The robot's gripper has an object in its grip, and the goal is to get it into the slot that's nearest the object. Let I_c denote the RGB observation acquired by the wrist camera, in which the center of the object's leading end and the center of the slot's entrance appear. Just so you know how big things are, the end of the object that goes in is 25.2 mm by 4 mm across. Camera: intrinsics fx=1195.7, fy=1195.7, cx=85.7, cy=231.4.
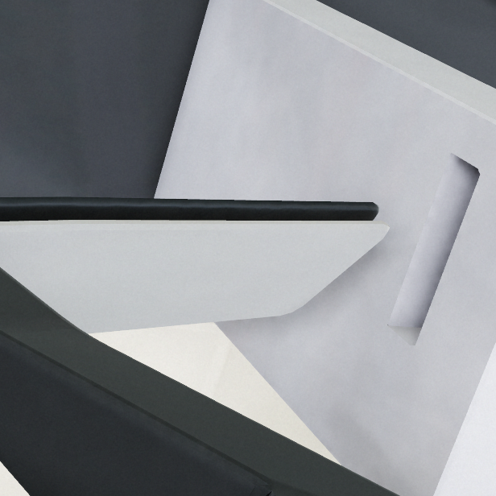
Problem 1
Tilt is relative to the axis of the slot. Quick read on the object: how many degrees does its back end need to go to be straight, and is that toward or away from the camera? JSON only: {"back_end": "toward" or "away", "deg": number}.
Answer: {"back_end": "away", "deg": 13.0}

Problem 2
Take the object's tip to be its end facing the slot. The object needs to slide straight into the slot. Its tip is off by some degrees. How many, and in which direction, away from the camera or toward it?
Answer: 13.0 degrees, away from the camera.

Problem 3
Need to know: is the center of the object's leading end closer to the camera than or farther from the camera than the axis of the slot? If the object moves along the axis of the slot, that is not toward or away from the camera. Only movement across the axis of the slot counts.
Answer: farther

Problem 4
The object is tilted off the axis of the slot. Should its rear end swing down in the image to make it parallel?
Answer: no

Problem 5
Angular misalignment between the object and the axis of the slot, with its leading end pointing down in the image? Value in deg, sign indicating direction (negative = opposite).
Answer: -4.8

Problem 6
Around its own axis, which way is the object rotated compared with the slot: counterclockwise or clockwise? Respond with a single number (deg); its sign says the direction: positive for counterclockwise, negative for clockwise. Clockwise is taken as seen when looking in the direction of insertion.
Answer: -32.8

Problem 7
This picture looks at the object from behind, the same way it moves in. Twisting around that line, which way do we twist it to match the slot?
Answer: Counterclockwise.

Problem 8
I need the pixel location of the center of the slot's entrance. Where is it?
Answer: (432, 251)

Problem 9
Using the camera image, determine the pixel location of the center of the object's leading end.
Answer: (337, 263)

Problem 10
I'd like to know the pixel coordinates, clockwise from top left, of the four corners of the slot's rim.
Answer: (451, 152), (481, 170), (414, 348), (387, 325)

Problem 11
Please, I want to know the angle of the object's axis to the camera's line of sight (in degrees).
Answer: 41.8

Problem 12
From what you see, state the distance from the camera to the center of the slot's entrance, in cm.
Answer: 18.2 cm

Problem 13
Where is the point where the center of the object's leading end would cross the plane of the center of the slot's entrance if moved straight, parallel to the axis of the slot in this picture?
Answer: (422, 271)

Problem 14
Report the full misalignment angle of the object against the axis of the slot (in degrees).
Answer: 13.9
